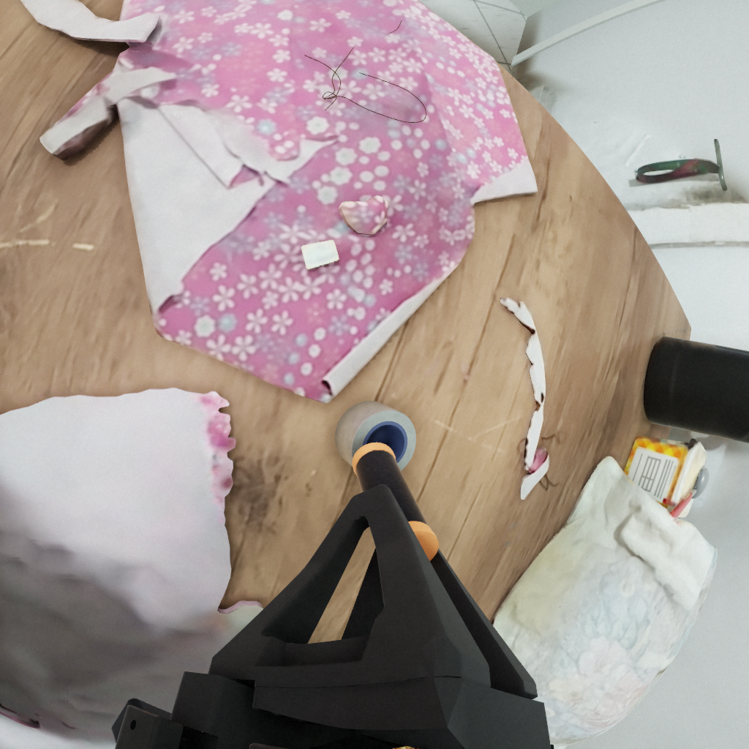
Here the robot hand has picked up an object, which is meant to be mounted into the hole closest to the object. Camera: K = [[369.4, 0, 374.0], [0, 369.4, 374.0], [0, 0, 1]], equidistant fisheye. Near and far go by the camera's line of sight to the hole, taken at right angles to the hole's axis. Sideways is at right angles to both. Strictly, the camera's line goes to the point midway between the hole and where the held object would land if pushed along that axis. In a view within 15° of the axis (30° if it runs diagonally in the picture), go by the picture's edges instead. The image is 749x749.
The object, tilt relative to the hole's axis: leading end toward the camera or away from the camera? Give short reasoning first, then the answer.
Leading end at (373, 460)
10 mm back along its center line: (378, 473)
If it were straight, that would be at (384, 468)
The difference has a component of 1.7 px toward the camera
At about 1.92 px/mm, that's 1.7 / 1.92 = 0.9 mm
Its back end leans asin(0.9 / 10) = 5° that way, so its leading end points away from the camera
Answer: Away

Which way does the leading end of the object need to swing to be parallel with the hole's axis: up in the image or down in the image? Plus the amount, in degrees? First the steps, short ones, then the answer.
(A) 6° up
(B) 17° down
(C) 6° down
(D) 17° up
Leading end at (373, 460)
10 mm back along its center line: (378, 473)
If it were straight, that would be at (384, 468)
The difference has a component of 7.0 px down in the image
At about 2.39 px/mm, that's 7.0 / 2.39 = 2.9 mm
Its back end leans asin(2.9 / 10) = 17° that way, so its leading end points up in the image
Answer: B

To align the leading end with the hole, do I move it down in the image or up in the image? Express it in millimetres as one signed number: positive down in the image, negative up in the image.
-8.5

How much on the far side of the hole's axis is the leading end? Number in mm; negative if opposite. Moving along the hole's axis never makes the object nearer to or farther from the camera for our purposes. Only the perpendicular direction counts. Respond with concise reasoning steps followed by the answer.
Leading end at (373, 460), hole at (385, 446)
Gap along the axis ≈ 6.8 mm
Pushed straight in, it lands at (366, 455)
Its miss has a component of 10.2 px toward the camera
Scale that way ≈ 1.8 px/mm
Offset = 10.2 / 1.8 = 5.7 mm
Answer: -5.7

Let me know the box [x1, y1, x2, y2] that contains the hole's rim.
[365, 424, 404, 466]

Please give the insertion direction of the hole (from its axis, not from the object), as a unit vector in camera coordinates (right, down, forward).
[-0.46, -0.15, 0.88]

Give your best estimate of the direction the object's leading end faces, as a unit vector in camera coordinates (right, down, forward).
[-0.21, -0.32, 0.92]

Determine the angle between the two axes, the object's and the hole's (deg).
18°
